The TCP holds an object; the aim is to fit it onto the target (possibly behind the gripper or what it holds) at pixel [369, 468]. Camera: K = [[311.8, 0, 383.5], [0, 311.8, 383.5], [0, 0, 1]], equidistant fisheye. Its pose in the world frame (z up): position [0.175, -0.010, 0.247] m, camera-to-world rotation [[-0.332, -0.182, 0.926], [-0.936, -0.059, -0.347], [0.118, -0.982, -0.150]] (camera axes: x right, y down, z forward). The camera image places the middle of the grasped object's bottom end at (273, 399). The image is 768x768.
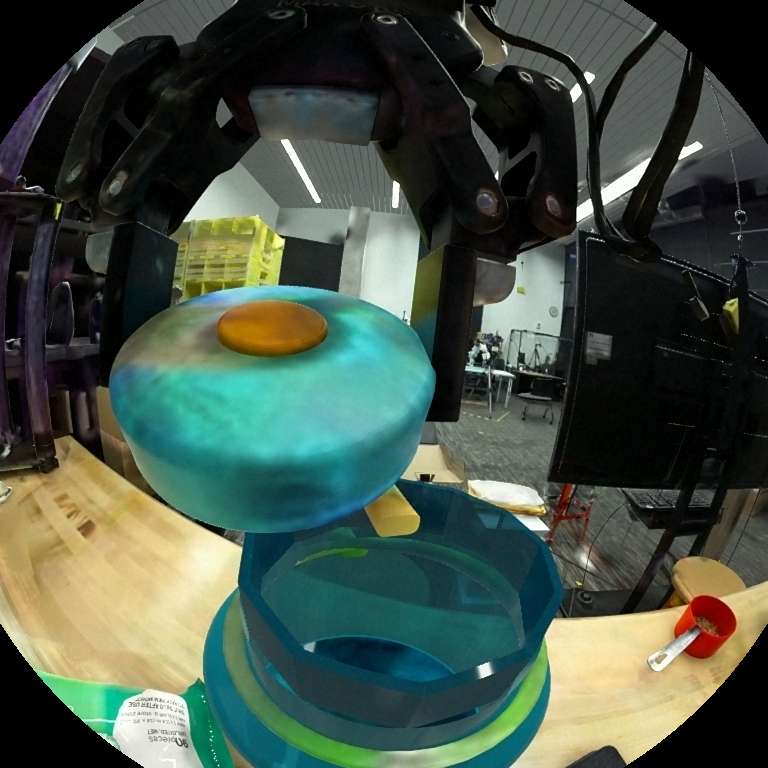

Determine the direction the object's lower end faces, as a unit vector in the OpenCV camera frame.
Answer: [-0.16, 0.81, 0.57]

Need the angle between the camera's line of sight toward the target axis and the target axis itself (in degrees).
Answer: 66°

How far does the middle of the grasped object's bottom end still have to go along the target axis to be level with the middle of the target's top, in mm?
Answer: 16 mm

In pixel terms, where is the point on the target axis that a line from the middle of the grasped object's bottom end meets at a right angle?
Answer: (376, 406)

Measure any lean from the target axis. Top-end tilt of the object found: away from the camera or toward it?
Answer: The top end is tilted 26° toward the camera.

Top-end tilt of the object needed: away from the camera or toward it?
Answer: The top end needs tilting 26° away from the camera.

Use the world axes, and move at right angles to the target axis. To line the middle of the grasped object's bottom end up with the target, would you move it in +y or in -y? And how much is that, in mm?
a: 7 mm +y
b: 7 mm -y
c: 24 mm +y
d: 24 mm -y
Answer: d

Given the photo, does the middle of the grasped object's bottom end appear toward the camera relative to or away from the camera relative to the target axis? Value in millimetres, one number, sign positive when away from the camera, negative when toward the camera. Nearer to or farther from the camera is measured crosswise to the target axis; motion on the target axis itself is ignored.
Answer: -1

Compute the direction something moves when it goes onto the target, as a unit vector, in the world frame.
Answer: [0.00, 0.00, -1.00]

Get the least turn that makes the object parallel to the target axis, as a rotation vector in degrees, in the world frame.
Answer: [6, 26, 0]
